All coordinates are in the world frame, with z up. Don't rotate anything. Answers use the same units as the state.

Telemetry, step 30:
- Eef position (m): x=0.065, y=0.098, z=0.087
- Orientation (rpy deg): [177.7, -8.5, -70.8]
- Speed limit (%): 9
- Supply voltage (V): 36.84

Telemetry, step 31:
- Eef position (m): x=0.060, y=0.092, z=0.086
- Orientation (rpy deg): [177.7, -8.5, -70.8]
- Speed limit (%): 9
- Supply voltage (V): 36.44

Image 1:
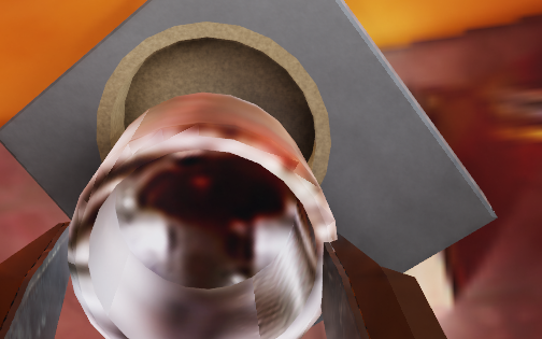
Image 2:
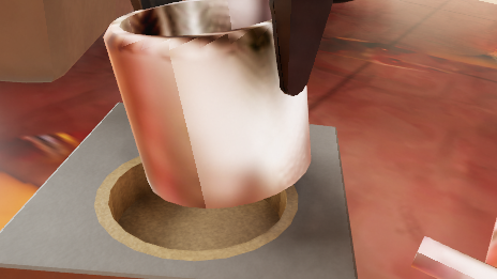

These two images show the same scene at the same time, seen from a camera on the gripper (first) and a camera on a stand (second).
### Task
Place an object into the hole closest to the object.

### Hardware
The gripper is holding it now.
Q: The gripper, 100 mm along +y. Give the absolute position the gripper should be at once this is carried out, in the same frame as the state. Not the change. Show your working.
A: Now at x=0.060, y=0.092, z=0.086
Move by x=0.000, y=0.100, z=0.000
x: 0.060 + 0.000 = 0.060
y: 0.092 + 0.100 = 0.192
z: 0.086 + 0.000 = 0.086
Final answer: x=0.060, y=0.192, z=0.086

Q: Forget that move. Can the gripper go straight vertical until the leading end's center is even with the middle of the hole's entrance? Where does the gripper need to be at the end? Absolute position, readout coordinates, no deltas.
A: x=0.060, y=0.092, z=0.079
